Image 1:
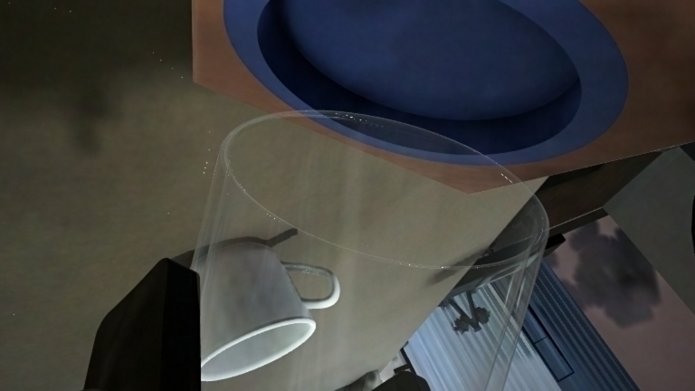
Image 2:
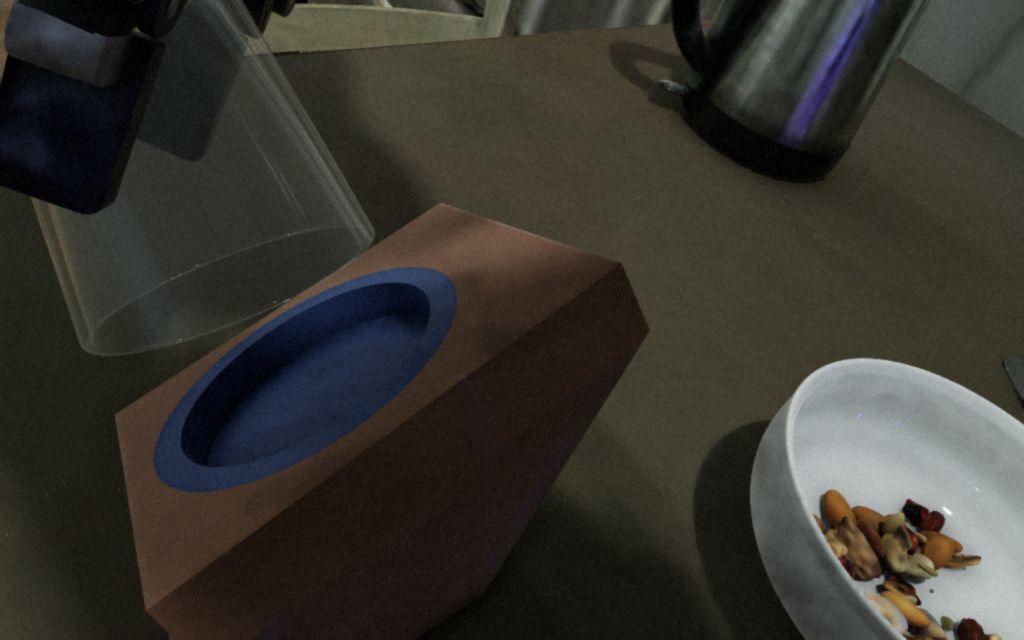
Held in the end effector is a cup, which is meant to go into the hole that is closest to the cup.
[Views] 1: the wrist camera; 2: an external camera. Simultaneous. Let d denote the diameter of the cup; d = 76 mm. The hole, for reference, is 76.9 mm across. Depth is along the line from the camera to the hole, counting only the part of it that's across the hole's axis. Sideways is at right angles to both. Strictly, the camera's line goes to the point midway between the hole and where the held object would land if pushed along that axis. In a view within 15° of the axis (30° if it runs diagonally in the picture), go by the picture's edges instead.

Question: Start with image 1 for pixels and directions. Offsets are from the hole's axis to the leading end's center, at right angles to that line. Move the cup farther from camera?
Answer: No
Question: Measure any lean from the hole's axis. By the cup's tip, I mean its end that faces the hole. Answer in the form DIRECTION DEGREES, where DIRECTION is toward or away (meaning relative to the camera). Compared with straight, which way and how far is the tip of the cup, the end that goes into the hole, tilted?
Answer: away 11
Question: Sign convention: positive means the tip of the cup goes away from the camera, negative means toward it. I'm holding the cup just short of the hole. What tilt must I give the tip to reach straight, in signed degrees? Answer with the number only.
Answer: -11
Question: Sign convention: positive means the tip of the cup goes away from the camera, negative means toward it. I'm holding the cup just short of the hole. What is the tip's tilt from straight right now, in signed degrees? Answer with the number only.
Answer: 11
